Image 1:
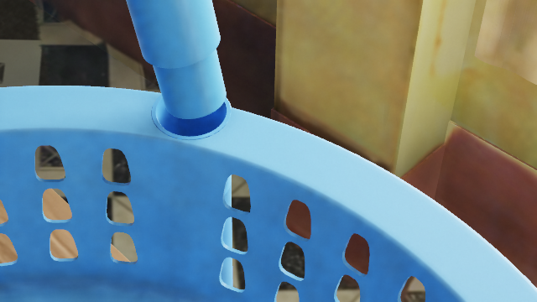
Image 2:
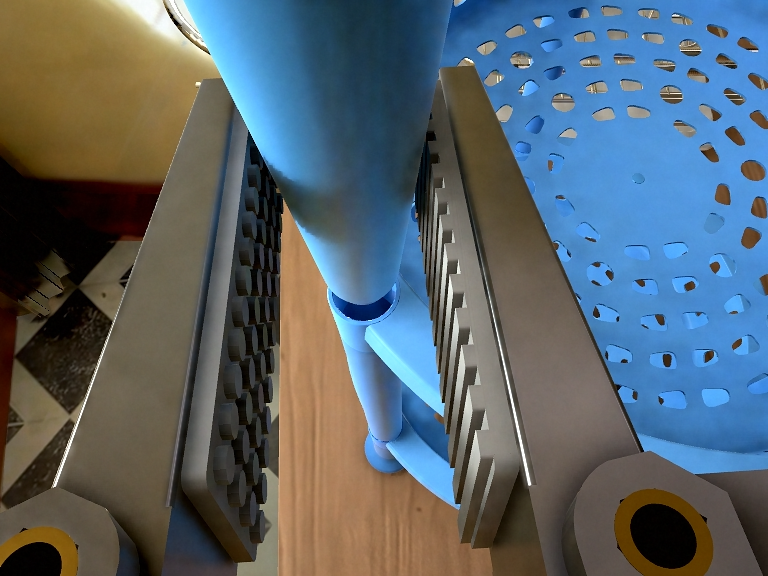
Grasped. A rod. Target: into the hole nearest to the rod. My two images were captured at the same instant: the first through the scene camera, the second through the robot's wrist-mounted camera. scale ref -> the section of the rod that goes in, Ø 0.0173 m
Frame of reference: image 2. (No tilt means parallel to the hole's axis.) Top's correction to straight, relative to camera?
14° away from the camera.

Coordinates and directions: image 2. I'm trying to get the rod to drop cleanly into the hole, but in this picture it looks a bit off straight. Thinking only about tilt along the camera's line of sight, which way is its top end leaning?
Toward the camera

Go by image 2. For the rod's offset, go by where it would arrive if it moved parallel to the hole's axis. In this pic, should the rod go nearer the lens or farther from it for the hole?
Nearer

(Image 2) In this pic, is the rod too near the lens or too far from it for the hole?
Too far

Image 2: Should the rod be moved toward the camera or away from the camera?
toward the camera
